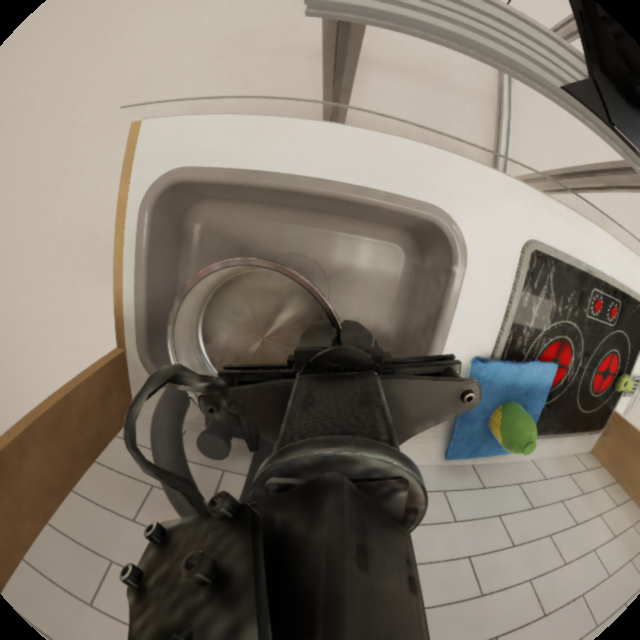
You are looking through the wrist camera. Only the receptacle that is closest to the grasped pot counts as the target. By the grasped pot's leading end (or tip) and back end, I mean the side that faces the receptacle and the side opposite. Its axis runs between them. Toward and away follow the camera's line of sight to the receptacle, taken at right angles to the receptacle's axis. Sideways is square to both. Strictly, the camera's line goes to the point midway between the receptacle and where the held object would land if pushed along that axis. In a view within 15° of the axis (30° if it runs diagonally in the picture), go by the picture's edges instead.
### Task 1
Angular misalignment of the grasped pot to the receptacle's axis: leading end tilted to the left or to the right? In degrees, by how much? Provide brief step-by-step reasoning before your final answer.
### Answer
Leading end at [263, 338]
20 mm back along its center line: [253, 350]
If it were straight, that would be at [255, 352]
The difference has a component of 3.0 px to the left
At about 1.89 px/mm, that's 3.0 / 1.89 = 1.6 mm
Its back end leans asin(1.6 / 20) = 5° that way, so its leading end points to the right
=> right, 5 degrees
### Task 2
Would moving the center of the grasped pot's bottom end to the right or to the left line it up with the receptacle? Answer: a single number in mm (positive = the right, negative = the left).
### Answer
+3.7
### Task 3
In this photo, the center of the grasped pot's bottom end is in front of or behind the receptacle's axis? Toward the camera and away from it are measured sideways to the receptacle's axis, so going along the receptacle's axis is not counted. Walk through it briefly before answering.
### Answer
Leading end at [263, 338], receptacle at [284, 309]
Gap along the axis ≈ 32.7 mm
Pushed straight in, it lands at [272, 321]
Its miss has a component of 15.9 px away from the viewer
Scale that way ≈ 1.37 px/mm
Offset = 15.9 / 1.37 = 11.6 mm
=> behind
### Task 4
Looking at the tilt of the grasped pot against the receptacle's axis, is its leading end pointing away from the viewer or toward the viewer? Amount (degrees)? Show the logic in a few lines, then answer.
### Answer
Leading end at [263, 338]
20 mm back along its center line: [253, 350]
If it were straight, that would be at [255, 352]
The difference has a component of 0.5 px toward the viewer
At about 1.68 px/mm, that's 0.5 / 1.68 = 0.3 mm
Its back end leans asin(0.3 / 20) = 1° that way, so its leading end points away from the viewer
=> away, 1 degree
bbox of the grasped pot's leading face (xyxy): [198, 265, 336, 400]
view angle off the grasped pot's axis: 24 degrees
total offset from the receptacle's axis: 12.1 mm
